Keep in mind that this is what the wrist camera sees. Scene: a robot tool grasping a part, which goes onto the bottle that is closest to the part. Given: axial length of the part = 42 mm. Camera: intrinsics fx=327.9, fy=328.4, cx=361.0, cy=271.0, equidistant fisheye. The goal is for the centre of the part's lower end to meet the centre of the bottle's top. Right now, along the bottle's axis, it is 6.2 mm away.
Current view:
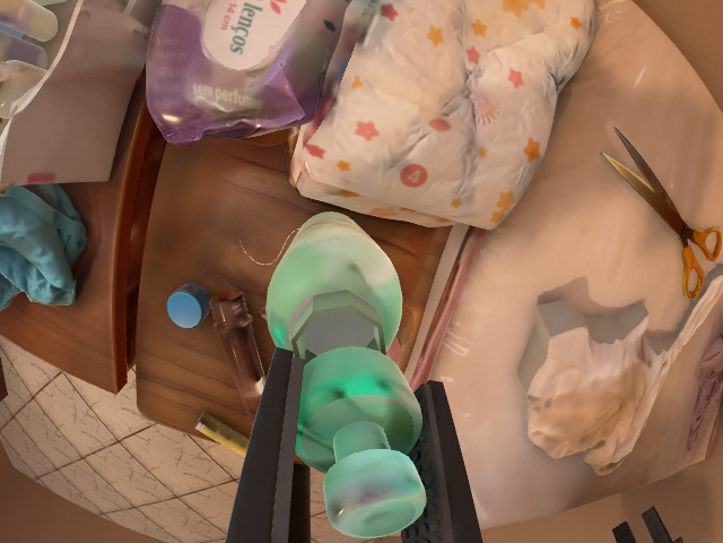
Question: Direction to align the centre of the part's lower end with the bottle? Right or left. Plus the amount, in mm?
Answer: Left, 0.9 mm
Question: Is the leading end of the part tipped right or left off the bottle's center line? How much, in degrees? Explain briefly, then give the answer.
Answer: Leading end at x=348, y=397
30 mm back along its center line: x=368, y=475
If it were straight, that would be at x=360, y=475
The difference has a component of 8.0 px right
At about 4.71 px/mm, that's 8.0 / 4.71 = 1.7 mm
Its rear end leans asin(1.7 / 30) = 3° that way, so its leading end points left
So: Left, 3 degrees
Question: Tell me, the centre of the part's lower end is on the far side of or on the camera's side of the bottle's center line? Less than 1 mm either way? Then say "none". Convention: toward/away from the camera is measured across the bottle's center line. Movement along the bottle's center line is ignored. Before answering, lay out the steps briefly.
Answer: Leading end at x=348, y=397, bottle at x=339, y=349
Gap along the axis ≈ 6.2 mm
Pushed straight on, it lands at x=347, y=385
Its miss has a component of 36.0 px away from the camera
Scale that way ≈ 2.87 px/mm
Offset = 36.0 / 2.87 = 12.5 mm
So: Far side
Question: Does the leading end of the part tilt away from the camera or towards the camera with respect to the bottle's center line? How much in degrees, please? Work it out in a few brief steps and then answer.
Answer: Leading end at x=348, y=397
30 mm back along its center line: x=368, y=475
If it were straight, that would be at x=360, y=475
The difference has a component of 0.5 px away from the camera
At about 2.84 px/mm, that's 0.5 / 2.84 = 0.2 mm
Its rear end leans asin(0.2 / 30) = 0° that way
So: 0 degrees
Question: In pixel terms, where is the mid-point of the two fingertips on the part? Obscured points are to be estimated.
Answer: x=352, y=392
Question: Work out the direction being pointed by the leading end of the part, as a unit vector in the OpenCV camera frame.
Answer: [-0.17, -0.24, 0.95]
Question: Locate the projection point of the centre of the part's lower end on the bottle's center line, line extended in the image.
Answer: x=340, y=360
